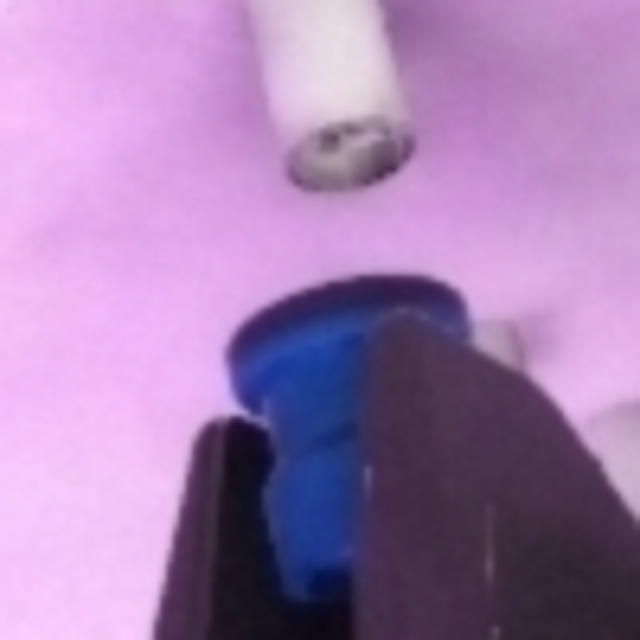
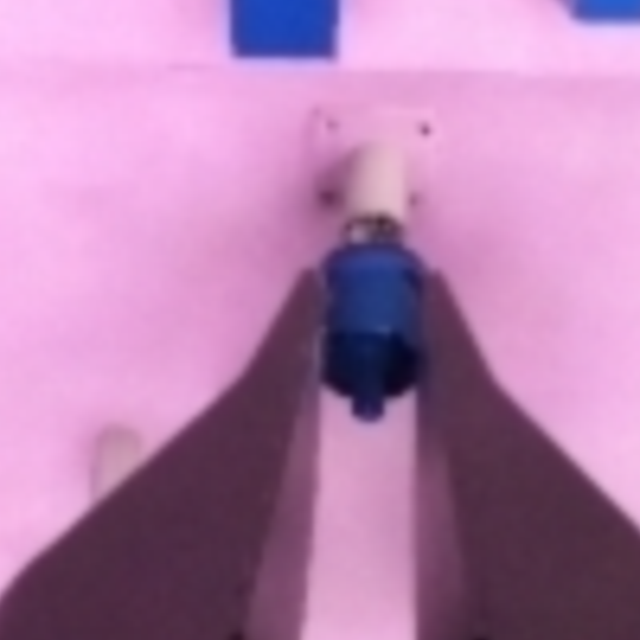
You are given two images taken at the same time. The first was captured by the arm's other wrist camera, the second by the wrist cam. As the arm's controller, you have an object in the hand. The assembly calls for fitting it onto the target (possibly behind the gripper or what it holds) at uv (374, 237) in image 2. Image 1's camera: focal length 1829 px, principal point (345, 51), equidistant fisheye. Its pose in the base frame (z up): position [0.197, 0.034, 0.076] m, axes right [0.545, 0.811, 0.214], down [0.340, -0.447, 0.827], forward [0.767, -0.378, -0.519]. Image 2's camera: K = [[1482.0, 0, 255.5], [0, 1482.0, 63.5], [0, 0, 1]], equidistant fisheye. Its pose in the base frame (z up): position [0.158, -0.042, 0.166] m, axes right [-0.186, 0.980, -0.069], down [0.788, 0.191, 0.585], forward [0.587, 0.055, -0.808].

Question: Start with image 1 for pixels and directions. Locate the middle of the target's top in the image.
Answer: (351, 161)
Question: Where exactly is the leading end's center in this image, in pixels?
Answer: (344, 325)
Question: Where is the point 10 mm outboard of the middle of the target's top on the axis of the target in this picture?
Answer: (387, 305)
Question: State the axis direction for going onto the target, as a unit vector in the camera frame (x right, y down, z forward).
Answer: [-0.21, -0.83, 0.52]
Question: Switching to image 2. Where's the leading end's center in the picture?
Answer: (372, 278)
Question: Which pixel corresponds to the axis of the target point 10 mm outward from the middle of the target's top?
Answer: (373, 291)
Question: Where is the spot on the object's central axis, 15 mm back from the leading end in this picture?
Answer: (369, 369)
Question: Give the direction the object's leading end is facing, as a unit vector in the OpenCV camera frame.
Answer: [0.08, -0.59, 0.80]
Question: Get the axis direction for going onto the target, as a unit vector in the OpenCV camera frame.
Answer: [0.07, -0.59, 0.81]
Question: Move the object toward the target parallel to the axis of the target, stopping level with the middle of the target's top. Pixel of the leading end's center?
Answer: (373, 214)
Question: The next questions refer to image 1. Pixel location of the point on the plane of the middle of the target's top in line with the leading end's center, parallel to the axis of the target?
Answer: (302, 149)
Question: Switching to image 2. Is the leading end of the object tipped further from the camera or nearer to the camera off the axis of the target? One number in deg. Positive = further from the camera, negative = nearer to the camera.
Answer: -1
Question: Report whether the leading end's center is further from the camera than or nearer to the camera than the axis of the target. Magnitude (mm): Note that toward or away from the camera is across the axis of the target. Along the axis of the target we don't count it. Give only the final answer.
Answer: Nearer, 4 mm
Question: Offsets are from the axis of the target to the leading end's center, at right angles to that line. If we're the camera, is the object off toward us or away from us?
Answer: toward us
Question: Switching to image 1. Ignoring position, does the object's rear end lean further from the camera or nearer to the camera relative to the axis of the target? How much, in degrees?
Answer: Further, 1°
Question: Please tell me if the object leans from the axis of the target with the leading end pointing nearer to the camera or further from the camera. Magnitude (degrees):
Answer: Nearer, 1°
